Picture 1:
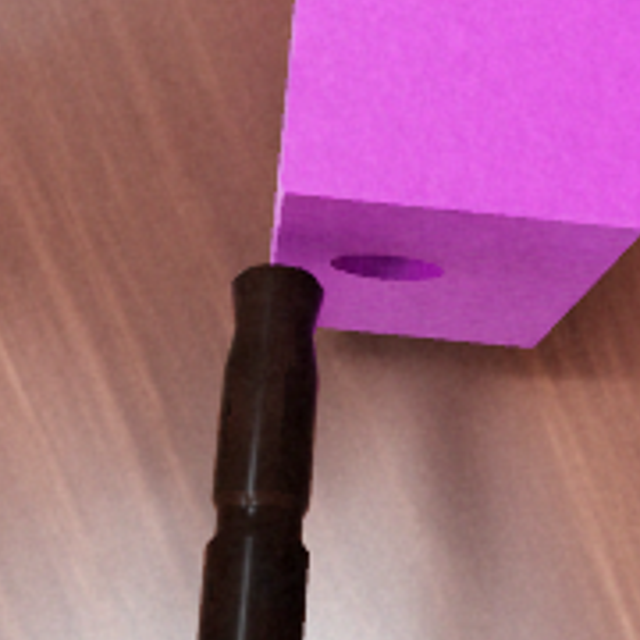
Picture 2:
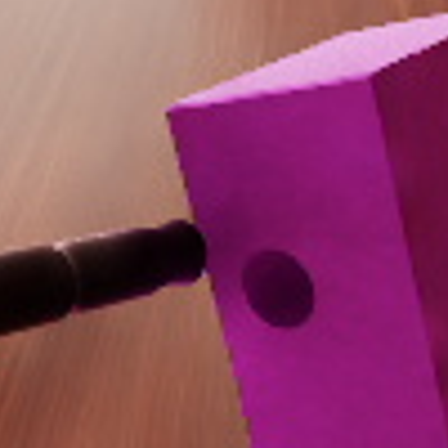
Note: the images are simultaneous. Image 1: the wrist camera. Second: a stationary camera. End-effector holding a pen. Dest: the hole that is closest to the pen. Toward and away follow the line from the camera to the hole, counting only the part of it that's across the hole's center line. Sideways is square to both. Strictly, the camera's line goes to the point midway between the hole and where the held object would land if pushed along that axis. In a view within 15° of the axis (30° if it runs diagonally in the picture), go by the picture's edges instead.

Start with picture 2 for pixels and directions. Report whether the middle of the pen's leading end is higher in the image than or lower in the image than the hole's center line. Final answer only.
Higher
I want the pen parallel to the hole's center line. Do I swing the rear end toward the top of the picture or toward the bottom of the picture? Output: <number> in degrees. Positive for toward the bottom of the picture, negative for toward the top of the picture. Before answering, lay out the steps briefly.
Leading end at [185, 251]
20 mm back along its center line: [71, 277]
If it were straight, that would be at [77, 310]
The difference has a component of 31.0 px toward the top of the picture
At about 9.1 px/mm, that's 31.0 / 9.1 = 3.4 mm
Its rear end leans asin(3.4 / 20) = 10° that way, so its leading end points toward the bottom of the picture
Final answer: 10
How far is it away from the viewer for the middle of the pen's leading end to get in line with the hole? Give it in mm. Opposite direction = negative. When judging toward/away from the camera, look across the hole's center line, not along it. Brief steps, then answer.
Picture 2: leading end at [185, 251], hole at [277, 289]
Picture 1: leading end at [278, 279], hole at [387, 267]
Let g be the gap along the axis, d the offset away from picture 2's camera, and s the offset downward in picture 2
s ≈ -9.7 mm
In picture 2 it looks 6.8 mm out along the axis: 0.64 g + 0.77 d + 0.04 s = 6.8
In picture 1 it looks 1.8 mm out along the axis: 0.98 g + 0.07 d + 0.2 s = 1.8
Solving: g = 3.3 mm, d = 6.6 mm
Final answer: -6.6
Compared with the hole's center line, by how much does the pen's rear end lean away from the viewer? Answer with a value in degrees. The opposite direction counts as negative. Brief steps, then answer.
Leading end at [185, 251]
20 mm back along its center line: [71, 277]
If it were straight, that would be at [77, 310]
The difference has a component of 10.0 px toward the viewer
At about 6.11 px/mm, that's 10.0 / 6.11 = 1.6 mm
Its rear end leans asin(1.6 / 20) = 5° that way, so its leading end points away from the viewer
Final answer: -5
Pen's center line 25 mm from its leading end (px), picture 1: [256, 563]
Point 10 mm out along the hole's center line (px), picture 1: [377, 377]
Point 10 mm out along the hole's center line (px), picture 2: [230, 320]
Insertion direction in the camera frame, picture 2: [0.61, -0.34, 0.71]
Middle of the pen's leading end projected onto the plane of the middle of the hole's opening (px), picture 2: [201, 242]
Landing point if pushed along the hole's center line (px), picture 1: [281, 240]
